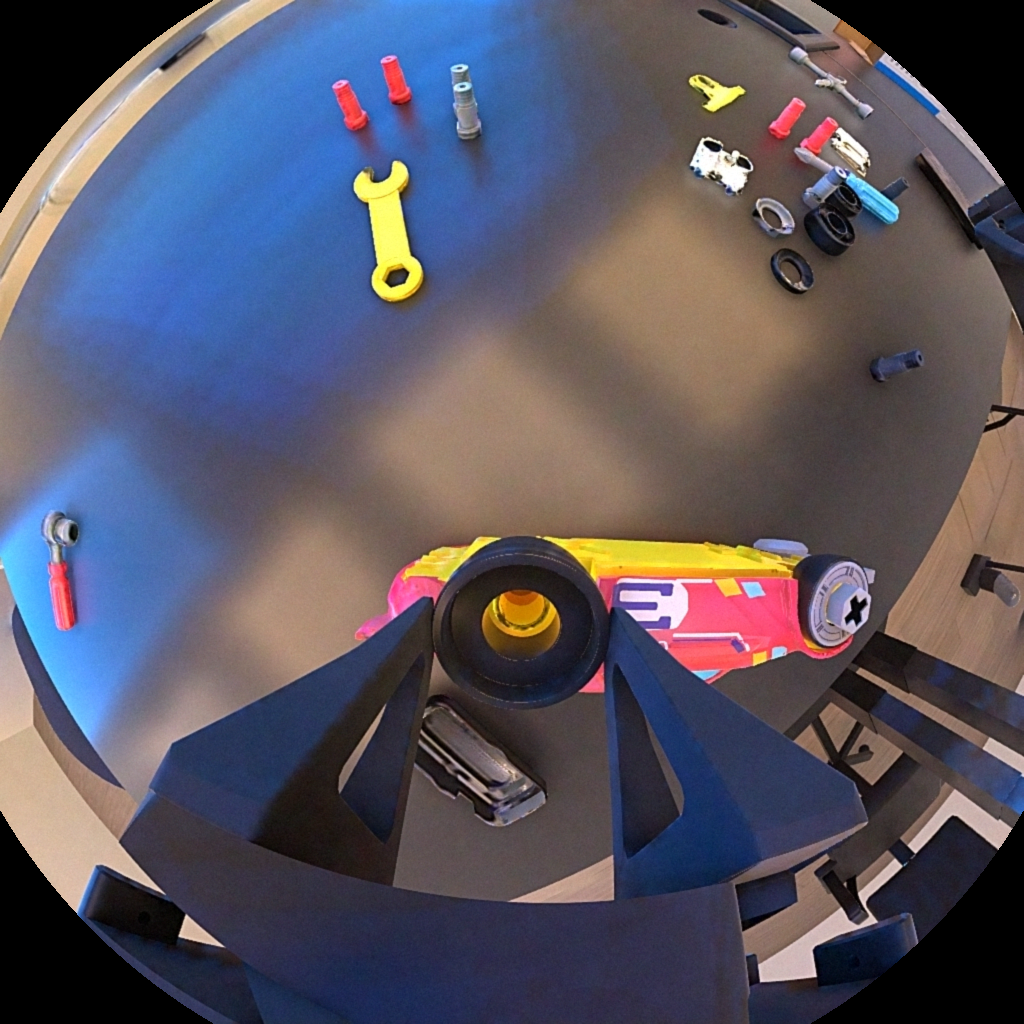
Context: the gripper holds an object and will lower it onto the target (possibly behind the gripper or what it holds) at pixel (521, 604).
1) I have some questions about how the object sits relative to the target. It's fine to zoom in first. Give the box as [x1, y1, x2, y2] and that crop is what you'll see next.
[380, 520, 620, 760]
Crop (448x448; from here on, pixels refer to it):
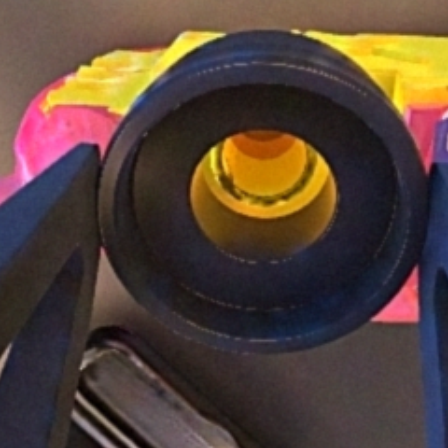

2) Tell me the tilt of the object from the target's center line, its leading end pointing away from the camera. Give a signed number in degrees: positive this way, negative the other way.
-6

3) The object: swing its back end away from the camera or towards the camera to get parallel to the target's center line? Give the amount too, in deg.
towards, 6 deg

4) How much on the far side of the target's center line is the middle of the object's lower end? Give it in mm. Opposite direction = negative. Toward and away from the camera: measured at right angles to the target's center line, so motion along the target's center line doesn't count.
-5

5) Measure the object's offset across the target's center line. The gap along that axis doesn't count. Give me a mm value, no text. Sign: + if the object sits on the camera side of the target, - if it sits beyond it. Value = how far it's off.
5
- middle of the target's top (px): [264, 158]
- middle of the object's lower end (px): [265, 159]
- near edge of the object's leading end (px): [262, 28]
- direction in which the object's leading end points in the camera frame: [0.05, -0.16, 0.99]
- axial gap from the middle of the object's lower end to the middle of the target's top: 17 mm
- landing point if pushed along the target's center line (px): [264, 134]
